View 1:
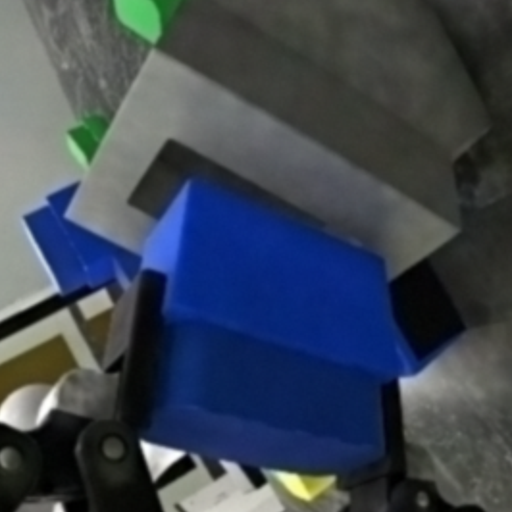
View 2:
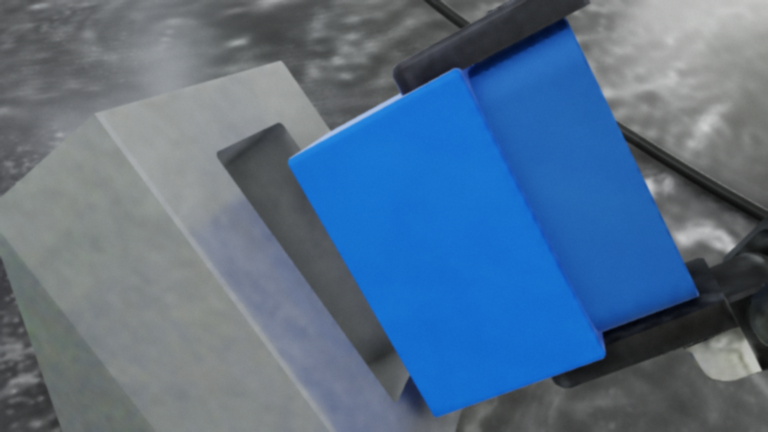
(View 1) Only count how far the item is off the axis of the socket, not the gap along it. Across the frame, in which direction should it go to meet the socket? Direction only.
left
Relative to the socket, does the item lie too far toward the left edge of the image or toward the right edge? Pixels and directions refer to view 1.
It lies too far toward the right edge.
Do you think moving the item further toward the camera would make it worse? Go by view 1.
No
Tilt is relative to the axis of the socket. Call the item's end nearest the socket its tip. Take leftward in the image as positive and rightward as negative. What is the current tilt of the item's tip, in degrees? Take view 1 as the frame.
7.2°
